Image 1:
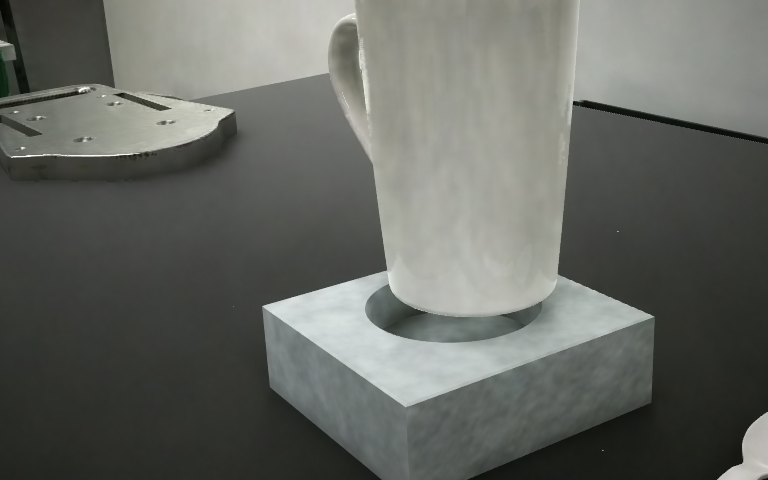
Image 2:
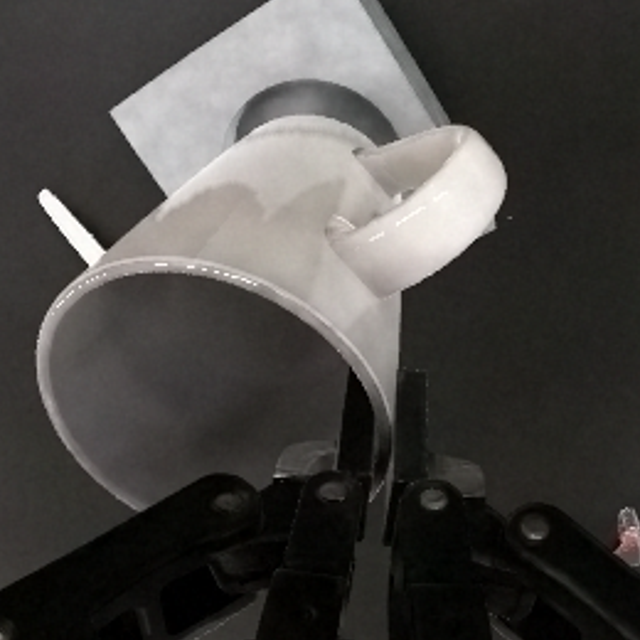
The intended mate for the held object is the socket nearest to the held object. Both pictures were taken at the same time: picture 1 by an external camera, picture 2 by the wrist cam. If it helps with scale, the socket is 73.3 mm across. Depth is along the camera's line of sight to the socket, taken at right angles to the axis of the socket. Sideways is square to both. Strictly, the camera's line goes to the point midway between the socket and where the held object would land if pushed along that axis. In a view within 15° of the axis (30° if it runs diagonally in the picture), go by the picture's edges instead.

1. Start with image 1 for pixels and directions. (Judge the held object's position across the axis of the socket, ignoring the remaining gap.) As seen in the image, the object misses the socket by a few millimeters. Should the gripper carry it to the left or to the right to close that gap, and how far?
To the left, 8.3 mm
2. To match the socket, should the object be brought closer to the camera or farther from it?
Closer
